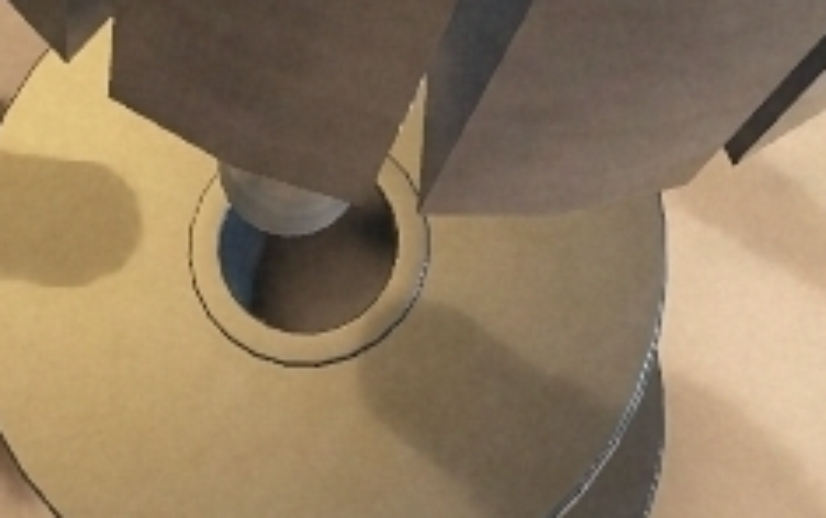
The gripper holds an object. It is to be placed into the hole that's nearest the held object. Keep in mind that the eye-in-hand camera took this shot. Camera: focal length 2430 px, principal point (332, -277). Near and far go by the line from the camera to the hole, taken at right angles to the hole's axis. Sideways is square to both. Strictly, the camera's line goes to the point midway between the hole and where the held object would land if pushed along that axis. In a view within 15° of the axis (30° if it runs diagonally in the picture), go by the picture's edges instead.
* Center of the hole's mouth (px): (308, 242)
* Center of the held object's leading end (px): (288, 168)
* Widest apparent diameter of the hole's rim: 178 px
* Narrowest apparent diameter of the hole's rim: 170 px
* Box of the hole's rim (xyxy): [221, 156, 396, 331]
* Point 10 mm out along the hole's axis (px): (290, 207)
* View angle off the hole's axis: 17°
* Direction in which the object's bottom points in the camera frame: [-0.10, 0.42, 0.90]
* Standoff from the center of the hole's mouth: 21.9 mm
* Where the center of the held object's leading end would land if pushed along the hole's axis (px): (326, 250)
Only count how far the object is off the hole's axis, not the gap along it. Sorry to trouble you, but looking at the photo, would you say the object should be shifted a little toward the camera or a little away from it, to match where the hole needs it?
away
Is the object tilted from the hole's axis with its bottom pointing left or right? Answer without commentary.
Left
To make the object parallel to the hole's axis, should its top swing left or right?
Left
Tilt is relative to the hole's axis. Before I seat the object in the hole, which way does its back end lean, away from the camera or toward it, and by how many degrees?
Toward the camera, by 7 degrees.
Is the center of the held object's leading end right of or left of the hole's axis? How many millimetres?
Right, 1.1 mm
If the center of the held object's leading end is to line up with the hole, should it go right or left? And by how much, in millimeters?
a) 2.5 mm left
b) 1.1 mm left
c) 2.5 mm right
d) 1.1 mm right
b
